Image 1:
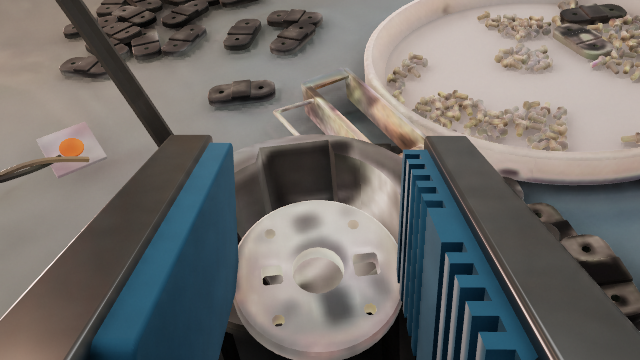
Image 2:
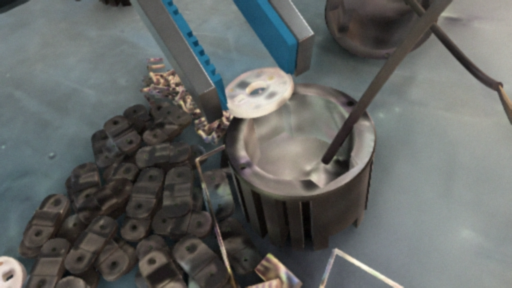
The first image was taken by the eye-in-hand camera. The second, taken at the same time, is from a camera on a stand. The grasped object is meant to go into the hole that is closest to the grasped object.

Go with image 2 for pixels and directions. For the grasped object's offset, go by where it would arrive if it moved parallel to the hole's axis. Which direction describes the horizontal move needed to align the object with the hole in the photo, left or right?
Right
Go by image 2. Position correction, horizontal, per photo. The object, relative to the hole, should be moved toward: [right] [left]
Right
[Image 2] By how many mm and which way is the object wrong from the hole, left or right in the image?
12 mm left
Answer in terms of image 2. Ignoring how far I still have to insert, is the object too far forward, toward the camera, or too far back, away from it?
It's too far back.
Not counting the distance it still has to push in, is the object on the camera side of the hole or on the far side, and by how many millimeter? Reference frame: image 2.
On the far side, 16 mm.
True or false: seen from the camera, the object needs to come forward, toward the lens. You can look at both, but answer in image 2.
True
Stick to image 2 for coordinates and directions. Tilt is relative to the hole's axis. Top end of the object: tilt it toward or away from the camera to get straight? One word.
toward
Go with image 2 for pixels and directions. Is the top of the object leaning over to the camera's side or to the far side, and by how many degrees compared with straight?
To the far side, 9 degrees.
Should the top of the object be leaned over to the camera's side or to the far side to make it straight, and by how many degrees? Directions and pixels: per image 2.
To the camera's side, 9 degrees.
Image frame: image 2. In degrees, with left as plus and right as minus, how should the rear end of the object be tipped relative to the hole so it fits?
-10°
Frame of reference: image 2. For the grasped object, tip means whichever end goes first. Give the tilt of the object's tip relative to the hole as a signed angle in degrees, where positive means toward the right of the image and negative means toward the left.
+10°
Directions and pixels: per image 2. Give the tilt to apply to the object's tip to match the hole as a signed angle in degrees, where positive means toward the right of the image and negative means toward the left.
-10°
